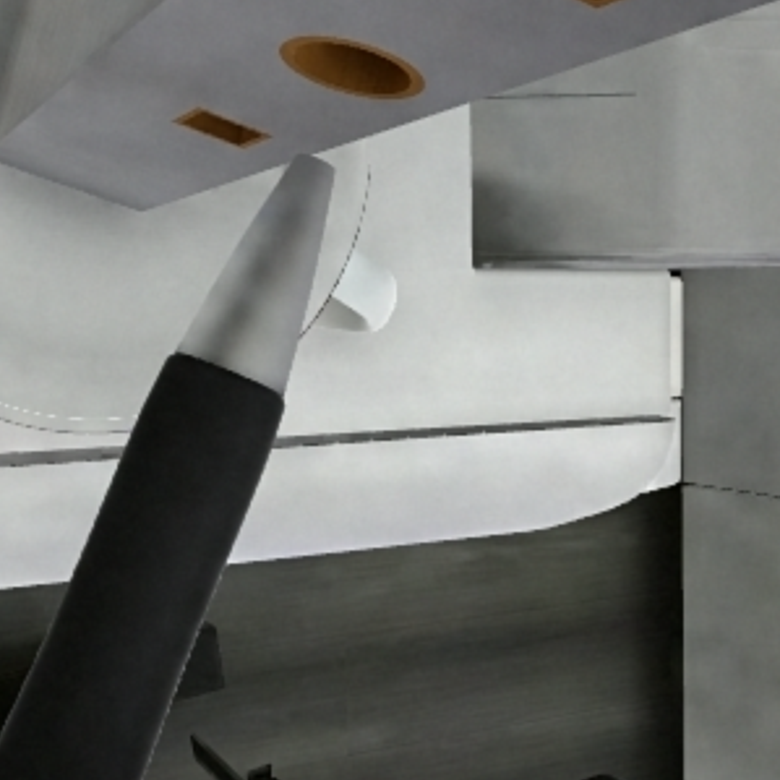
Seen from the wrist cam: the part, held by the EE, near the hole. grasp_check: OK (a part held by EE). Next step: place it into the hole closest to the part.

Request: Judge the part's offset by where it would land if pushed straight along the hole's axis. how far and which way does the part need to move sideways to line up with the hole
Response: 1 mm right
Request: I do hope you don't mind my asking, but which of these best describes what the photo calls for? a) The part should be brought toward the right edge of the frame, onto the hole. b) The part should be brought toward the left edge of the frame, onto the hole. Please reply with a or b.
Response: a
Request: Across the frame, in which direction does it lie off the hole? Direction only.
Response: left
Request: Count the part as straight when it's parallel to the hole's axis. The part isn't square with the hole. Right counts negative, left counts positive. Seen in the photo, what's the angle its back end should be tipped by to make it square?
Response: -7°
